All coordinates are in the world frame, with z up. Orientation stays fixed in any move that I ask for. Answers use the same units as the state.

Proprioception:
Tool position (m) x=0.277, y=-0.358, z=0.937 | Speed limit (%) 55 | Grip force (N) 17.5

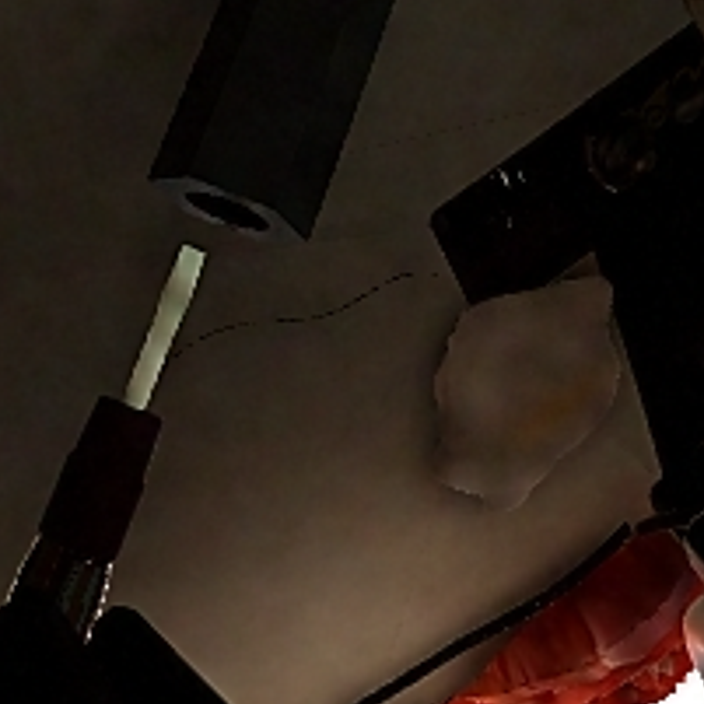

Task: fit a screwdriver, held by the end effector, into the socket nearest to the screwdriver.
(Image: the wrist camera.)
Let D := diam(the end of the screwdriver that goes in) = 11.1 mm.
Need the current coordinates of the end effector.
x=0.277, y=-0.358, z=0.937
